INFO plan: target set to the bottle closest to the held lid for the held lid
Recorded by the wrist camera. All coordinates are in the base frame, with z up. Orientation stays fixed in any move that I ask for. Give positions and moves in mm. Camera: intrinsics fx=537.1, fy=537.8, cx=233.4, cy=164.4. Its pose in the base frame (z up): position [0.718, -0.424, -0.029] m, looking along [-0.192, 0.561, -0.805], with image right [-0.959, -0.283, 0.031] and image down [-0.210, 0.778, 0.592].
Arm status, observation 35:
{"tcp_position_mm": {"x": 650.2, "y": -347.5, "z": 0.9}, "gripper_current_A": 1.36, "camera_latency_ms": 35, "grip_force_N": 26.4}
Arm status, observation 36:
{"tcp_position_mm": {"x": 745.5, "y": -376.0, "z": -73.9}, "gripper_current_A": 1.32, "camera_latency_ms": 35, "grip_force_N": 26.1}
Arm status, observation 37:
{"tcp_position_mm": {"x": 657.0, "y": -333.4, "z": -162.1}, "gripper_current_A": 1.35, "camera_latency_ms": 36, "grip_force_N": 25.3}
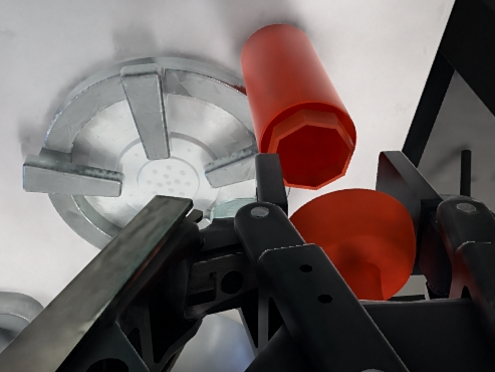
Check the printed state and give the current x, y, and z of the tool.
{"x": 657.0, "y": -333.4, "z": -162.1}

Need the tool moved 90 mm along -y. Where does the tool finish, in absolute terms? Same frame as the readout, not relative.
{"x": 657.0, "y": -423.4, "z": -162.1}

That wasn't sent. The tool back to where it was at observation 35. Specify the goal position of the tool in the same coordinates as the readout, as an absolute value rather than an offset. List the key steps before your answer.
Now at {"x": 657.0, "y": -333.4, "z": -162.1}
Move by {"x": -6.8, "y": -14.1, "z": 163.0}
x: 657.0 - 6.8 = 650.2
y: -333.4 - 14.1 = -347.5
z: -162.1 + 163.0 = 0.9
Answer: {"x": 650.2, "y": -347.5, "z": 0.9}

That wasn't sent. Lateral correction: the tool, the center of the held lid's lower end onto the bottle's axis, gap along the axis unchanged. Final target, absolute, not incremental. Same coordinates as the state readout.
{"x": 657.3, "y": -327.5, "z": -162.1}
